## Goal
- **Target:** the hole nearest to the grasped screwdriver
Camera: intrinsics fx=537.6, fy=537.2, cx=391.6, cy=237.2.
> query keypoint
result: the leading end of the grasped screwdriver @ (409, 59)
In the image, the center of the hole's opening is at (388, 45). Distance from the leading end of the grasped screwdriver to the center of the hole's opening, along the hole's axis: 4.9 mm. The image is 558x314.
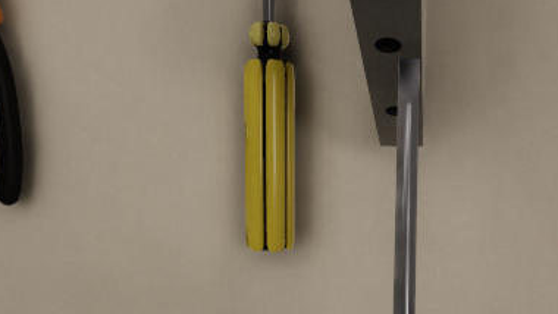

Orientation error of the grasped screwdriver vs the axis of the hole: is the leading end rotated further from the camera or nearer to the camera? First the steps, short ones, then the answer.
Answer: If it were straight, the grasped screwdriver would be seen about 59° from end-on
It's seen about 66° from end-on
Its tail end leans 66 - 59 = 7° further from the camera, so its leading end points nearer to the camera
Answer: Nearer
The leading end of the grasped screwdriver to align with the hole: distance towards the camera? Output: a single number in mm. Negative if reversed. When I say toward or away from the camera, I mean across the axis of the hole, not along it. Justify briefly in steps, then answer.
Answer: Leading end at (409, 59), hole at (388, 45)
Gap along the axis ≈ 4.9 mm
Pushed straight in, it lands at (409, 41)
Its miss has a component of 5.1 px nearer to the camera
Scale that way ≈ 2.37 px/mm
Offset = 5.1 / 2.37 = 2.2 mm
Answer: -2.2
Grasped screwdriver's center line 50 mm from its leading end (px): (404, 270)
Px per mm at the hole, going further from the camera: 2.3
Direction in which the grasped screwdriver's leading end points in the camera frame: [0.02, -0.99, 0.10]
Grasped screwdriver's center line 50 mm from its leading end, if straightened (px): (402, 267)
